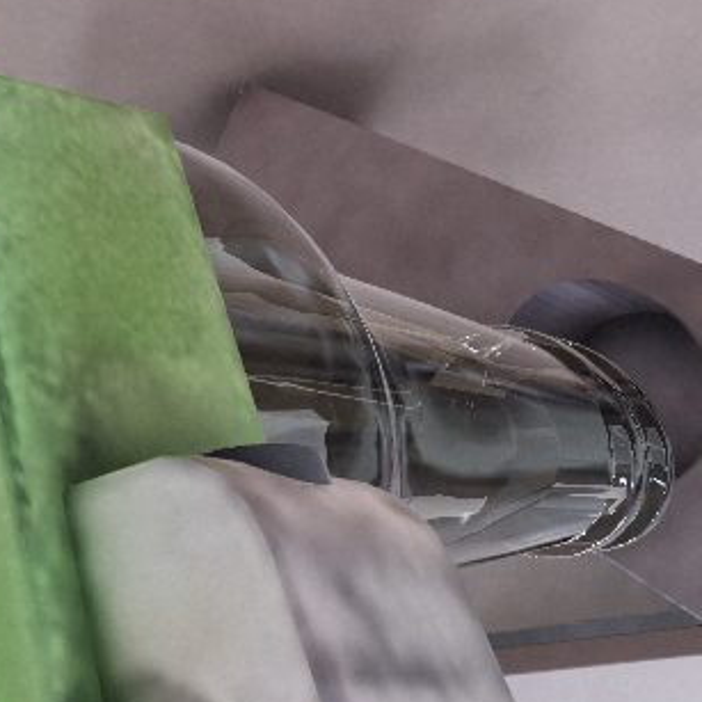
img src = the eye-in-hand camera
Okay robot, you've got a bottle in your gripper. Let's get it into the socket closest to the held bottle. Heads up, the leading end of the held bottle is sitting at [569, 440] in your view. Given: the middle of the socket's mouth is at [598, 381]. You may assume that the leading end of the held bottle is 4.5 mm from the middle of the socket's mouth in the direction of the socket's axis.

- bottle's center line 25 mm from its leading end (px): [472, 432]
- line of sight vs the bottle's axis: 24 degrees
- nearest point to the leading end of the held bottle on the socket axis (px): [582, 373]
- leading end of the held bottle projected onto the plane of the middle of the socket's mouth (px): [585, 447]
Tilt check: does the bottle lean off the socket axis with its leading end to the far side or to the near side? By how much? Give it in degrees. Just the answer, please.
3 degrees to the far side
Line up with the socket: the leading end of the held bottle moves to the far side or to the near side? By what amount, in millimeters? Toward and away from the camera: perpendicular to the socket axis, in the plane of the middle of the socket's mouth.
1 mm to the far side
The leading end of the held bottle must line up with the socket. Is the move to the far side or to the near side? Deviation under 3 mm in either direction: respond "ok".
ok
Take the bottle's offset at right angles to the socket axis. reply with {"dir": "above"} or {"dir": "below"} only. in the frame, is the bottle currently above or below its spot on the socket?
{"dir": "below"}
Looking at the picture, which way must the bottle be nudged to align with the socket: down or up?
Up
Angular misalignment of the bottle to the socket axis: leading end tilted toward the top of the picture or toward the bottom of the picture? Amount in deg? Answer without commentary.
8 degrees up
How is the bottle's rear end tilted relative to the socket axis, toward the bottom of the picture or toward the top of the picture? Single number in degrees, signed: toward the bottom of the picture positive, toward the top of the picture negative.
8
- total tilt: 8 degrees
